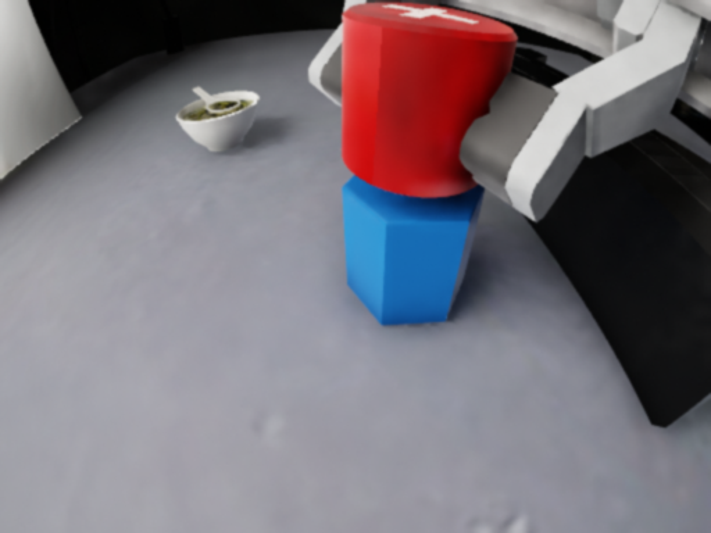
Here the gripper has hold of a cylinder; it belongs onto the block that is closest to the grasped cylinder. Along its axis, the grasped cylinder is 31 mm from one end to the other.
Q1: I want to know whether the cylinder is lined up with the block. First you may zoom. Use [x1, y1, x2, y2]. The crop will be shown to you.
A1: [190, 0, 560, 370]
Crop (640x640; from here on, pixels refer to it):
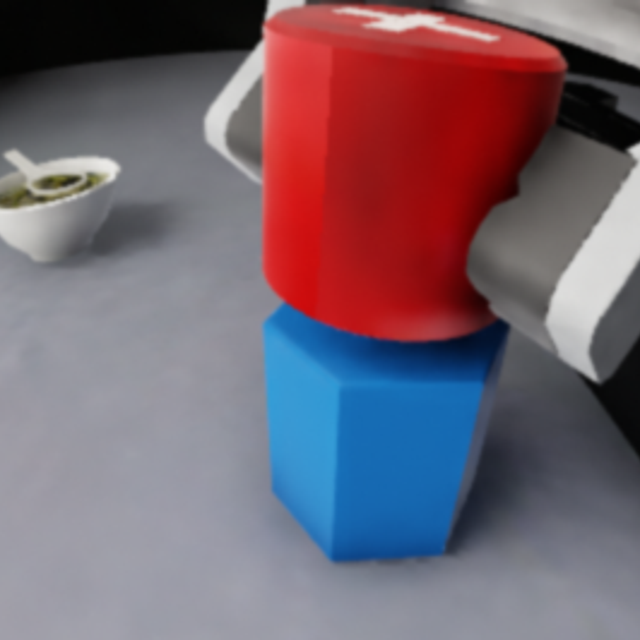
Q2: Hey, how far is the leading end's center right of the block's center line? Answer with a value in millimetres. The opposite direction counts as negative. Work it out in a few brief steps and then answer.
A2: Leading end at (387, 271), block at (391, 315)
Gap along the axis ≈ 6.1 mm
Pushed straight on, it lands at (384, 312)
Its miss has a component of 7.7 px left
Scale that way ≈ 7.78 px/mm
Offset = 7.7 / 7.78 = 1.0 mm
So: -1.0
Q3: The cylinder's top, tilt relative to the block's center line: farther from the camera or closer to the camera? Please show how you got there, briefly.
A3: If it were straight, the cylinder would be seen about 63° from end-on
It's seen about 60° from end-on
Its top leans 63 - 60 = 3° closer to the camera, so its leading end points farther from the camera
So: Closer
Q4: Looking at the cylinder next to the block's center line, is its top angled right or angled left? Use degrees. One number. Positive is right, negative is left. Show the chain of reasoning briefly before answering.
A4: Leading end at (387, 271)
30 mm back along its center line: (417, 31)
If it were straight, that would be at (400, 27)
The difference has a component of 17.2 px right
At about 9.77 px/mm, that's 17.2 / 9.77 = 1.8 mm
Its top leans asin(1.8 / 30) = 3° that way, so its leading end points left
So: +3
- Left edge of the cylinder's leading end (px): (264, 256)
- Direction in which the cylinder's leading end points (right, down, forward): [-0.03, 0.67, 0.74]
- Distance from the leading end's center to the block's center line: 1.1 mm
